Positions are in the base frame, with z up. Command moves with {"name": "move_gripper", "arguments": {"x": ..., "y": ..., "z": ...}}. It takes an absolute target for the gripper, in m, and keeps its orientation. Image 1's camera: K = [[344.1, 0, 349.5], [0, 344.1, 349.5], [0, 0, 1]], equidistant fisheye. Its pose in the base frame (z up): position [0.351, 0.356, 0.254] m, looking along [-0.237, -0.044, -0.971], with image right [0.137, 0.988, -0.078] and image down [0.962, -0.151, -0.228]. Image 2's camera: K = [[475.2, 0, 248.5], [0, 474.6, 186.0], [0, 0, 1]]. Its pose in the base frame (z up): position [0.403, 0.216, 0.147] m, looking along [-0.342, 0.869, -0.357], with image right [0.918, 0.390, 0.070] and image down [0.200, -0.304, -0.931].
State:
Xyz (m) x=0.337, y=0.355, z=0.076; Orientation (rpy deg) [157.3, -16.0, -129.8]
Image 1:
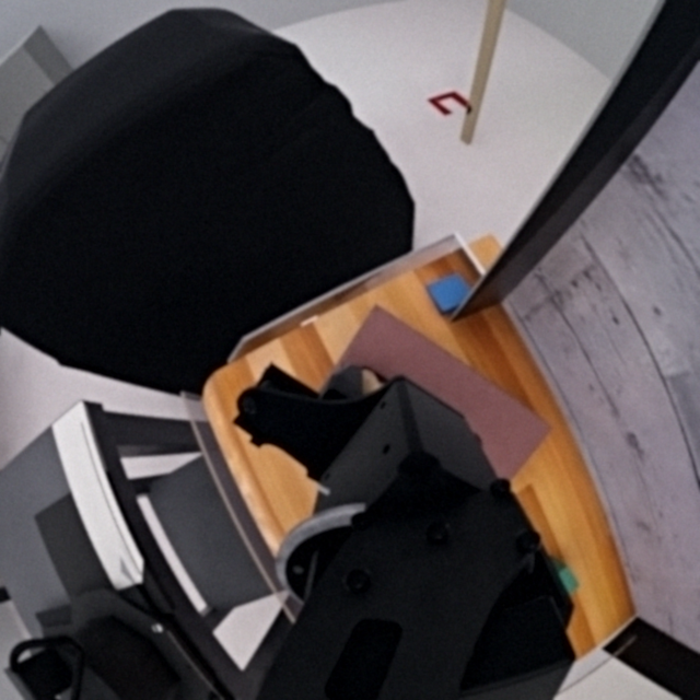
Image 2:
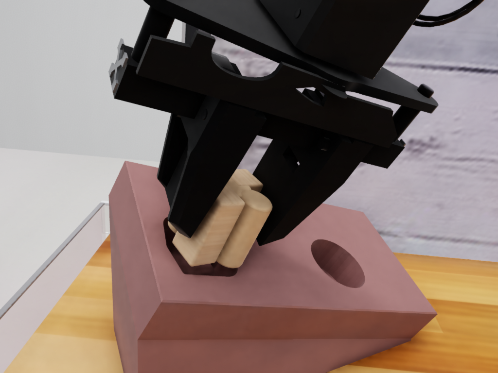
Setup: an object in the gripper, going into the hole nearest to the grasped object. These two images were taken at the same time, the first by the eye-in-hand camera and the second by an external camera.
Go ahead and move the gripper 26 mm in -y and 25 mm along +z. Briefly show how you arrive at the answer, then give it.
Now at x=0.337, y=0.355, z=0.076
Move by x=0.000, y=-0.026, z=0.025
x: 0.337 + 0.000 = 0.337
y: 0.355 - 0.026 = 0.329
z: 0.076 + 0.025 = 0.101
=> {"name": "move_gripper", "arguments": {"x": 0.337, "y": 0.329, "z": 0.101}}
